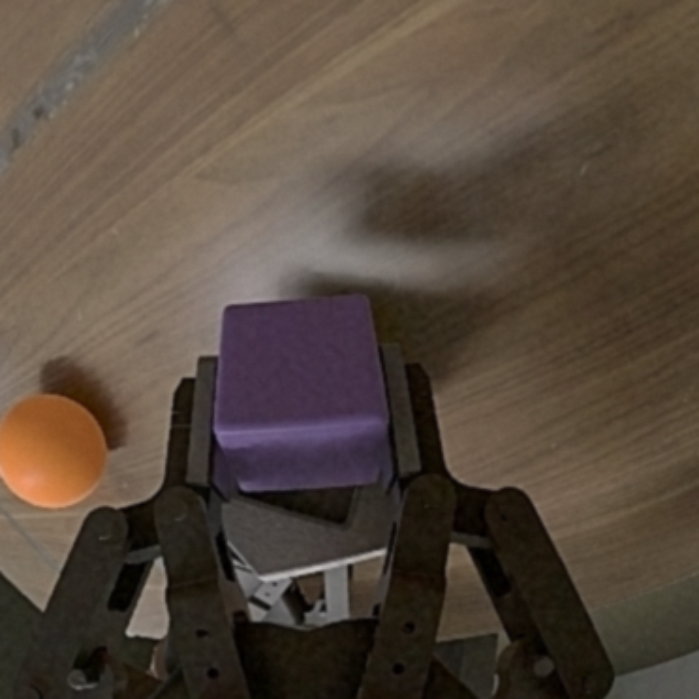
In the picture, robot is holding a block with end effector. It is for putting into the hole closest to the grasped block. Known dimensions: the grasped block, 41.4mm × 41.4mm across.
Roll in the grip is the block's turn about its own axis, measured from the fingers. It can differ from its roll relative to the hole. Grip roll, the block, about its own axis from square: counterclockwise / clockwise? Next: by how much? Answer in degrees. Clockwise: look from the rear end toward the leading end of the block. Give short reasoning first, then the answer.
Across its leading end, its midline runs from (242, 434) to (370, 425)
Square in the fingers, that would run from (242, 433) to (370, 426)
So it's rolled about 1° counterclockwise
So: Counterclockwise, 1 deg
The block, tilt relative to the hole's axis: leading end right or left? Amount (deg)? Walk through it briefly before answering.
Leading end at (306, 430)
30 mm back along its center line: (300, 380)
If it were straight, that would be at (304, 392)
The difference has a component of 4.0 px left
At about 3.76 px/mm, that's 4.0 / 3.76 = 1.1 mm
Its rear end leans asin(1.1 / 30) = 2° that way, so its leading end points right
So: Right, 2 deg
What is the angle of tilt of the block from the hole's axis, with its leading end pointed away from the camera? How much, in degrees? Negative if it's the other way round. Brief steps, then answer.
If it were straight, the block would be seen about 20° from end-on
It's seen about 27° from end-on
Its rear end leans 27 - 20 = 7° away from the camera, so its leading end points toward the camera
So: -7
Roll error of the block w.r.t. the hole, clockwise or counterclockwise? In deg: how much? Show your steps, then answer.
Across its leading end, its midline runs from (242, 434) to (370, 425)
Matched to the hole, that would run from (247, 415) to (369, 444)
So it's rolled about 20° counterclockwise
So: Counterclockwise, 20 deg
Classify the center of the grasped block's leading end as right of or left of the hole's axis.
Right
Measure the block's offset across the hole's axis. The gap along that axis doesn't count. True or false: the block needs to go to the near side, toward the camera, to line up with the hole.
True
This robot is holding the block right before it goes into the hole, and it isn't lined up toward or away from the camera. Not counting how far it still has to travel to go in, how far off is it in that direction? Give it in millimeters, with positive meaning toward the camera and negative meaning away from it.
-2.8 mm
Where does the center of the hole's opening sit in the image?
(302, 451)
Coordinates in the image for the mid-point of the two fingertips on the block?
(301, 381)
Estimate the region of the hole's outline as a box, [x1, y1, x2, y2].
[222, 383, 377, 526]
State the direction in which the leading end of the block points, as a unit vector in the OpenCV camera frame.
[0.12, 0.74, 0.66]
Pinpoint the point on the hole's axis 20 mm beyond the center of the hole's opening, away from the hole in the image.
(301, 431)
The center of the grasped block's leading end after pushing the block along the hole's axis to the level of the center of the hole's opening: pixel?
(307, 443)
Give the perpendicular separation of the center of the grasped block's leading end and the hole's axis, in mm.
3.2 mm
